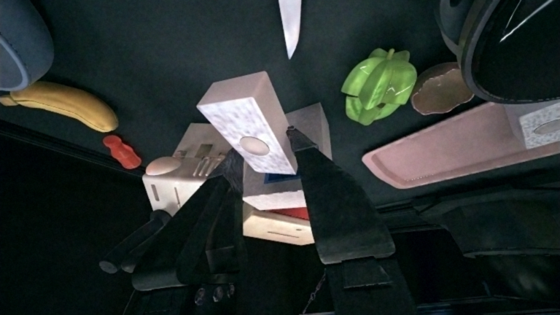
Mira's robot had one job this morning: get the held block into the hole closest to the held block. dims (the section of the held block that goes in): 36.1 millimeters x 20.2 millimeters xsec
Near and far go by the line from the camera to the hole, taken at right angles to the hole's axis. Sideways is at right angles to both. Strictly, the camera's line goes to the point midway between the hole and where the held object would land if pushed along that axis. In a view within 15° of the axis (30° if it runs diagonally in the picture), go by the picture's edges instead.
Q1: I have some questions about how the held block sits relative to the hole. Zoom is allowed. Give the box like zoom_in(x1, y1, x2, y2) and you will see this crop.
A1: zoom_in(180, 80, 340, 240)
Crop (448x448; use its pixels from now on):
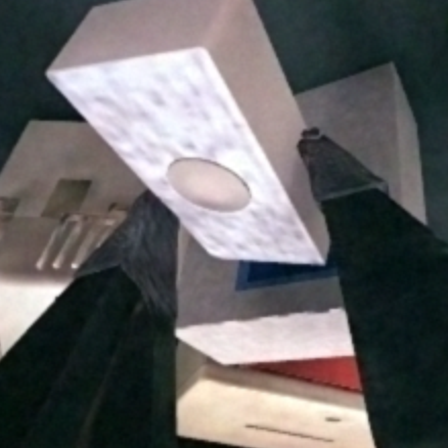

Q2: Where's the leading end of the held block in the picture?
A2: x=275, y=232

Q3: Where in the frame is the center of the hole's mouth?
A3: x=304, y=240

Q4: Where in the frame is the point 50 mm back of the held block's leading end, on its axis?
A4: x=195, y=109

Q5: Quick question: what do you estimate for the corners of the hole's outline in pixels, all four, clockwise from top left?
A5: x=256, y=220, x=362, y=197, x=363, y=264, x=247, y=282

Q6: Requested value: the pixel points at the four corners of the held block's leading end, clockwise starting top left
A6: x=232, y=204, x=340, y=204, x=326, y=265, x=213, y=258

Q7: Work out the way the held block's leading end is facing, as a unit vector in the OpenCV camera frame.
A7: [0.34, 0.55, 0.76]

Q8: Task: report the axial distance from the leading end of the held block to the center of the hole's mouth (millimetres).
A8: 21.3 mm

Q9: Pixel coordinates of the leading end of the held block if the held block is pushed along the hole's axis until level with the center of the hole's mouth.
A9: x=305, y=265

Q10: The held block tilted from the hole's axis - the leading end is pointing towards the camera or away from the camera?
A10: away

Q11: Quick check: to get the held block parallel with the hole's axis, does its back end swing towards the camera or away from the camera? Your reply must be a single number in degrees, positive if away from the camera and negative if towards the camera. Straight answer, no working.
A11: +5

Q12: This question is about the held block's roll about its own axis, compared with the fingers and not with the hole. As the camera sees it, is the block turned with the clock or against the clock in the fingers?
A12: with

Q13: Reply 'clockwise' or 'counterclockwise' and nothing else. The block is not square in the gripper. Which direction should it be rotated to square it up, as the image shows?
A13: counterclockwise

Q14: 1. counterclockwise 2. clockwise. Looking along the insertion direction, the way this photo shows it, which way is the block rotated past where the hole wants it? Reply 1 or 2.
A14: 2

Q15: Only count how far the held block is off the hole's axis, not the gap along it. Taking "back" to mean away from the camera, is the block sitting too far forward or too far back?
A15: too far forward

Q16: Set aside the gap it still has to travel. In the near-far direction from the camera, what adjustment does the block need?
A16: Move it farther from the camera.

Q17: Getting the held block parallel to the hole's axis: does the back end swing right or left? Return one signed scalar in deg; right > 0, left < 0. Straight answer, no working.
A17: -6

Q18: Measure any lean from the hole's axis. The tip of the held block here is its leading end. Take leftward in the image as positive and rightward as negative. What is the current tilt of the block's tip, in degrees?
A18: 6°
